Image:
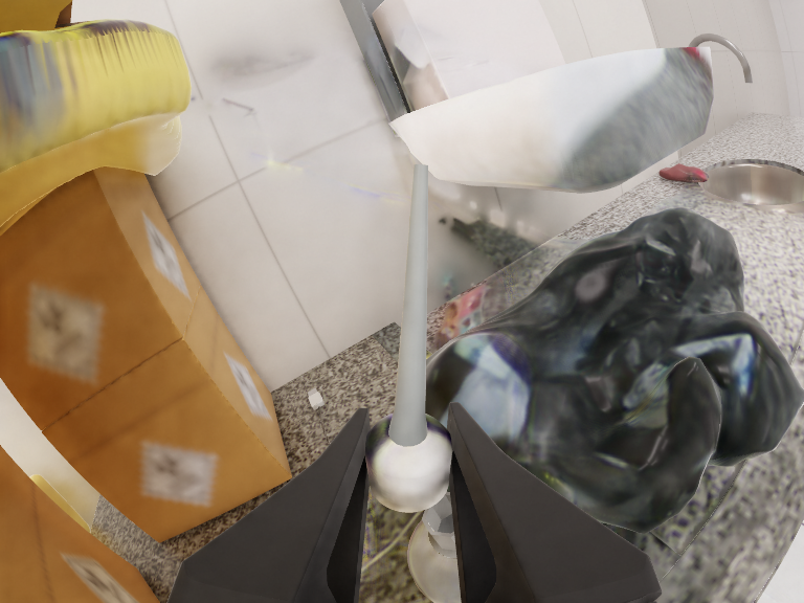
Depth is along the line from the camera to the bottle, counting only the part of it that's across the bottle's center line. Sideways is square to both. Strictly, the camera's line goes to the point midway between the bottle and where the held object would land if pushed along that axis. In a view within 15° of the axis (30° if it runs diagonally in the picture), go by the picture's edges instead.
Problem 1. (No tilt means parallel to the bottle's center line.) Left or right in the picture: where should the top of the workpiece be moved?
Left

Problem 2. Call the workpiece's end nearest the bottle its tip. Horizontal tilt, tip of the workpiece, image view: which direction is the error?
Left

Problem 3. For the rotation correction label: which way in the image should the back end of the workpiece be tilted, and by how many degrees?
Left, 17.2°

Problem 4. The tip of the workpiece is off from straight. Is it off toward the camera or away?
away

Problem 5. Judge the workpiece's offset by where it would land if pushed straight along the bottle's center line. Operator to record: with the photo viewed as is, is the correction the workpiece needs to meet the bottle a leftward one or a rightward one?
Rightward

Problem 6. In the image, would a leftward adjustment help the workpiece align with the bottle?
No
